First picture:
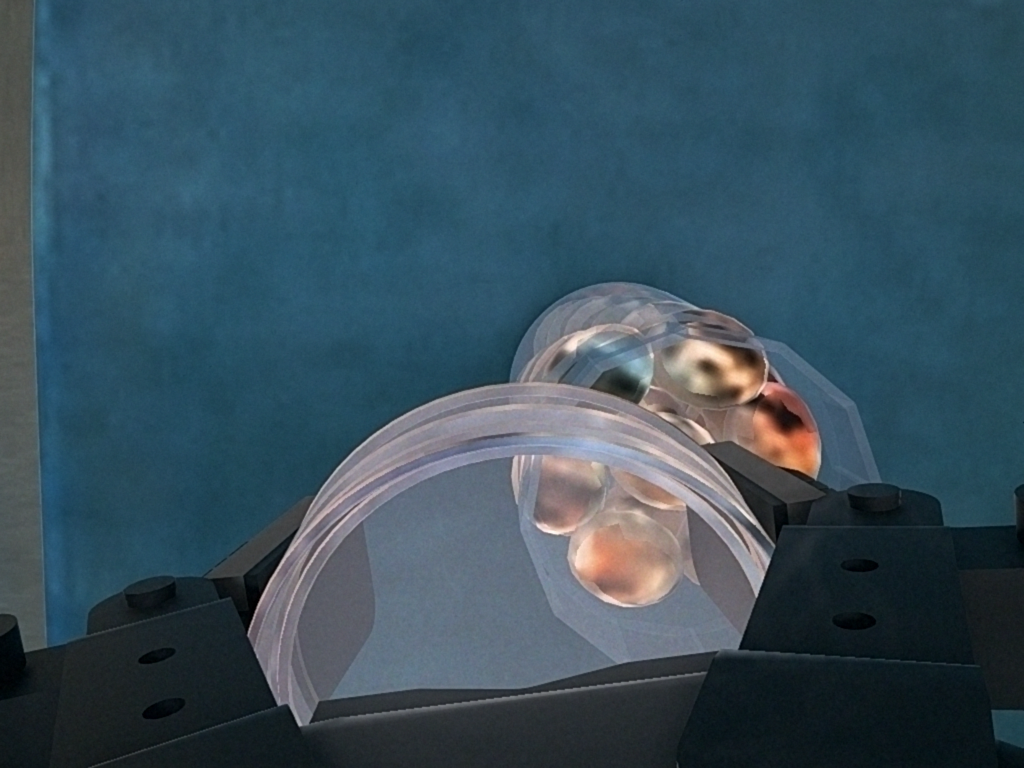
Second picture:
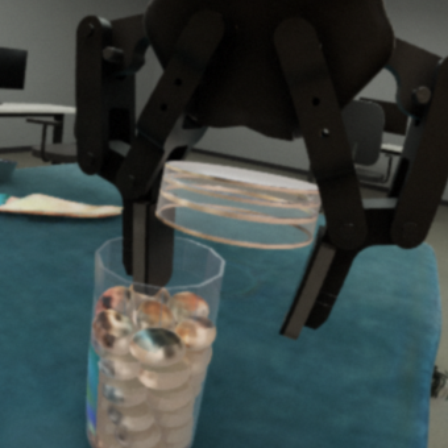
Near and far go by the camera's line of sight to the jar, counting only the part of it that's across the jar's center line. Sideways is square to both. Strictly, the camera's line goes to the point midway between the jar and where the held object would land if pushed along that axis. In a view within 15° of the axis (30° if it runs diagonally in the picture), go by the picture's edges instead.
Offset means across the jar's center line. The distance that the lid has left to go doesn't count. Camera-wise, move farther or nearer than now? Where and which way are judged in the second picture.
Farther
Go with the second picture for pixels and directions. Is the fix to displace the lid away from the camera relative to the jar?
Yes
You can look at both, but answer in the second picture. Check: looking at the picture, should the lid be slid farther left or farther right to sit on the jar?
Farther left
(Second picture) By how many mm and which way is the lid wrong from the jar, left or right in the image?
24.8 mm right
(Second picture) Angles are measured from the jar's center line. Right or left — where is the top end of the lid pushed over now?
It is pushed over to the right.
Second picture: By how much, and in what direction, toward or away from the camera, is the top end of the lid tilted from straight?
6° away from the camera
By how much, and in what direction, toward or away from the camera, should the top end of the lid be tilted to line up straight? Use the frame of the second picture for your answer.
6° toward the camera
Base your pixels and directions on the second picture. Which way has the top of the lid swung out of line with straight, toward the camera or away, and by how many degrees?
Away from the camera, 6°
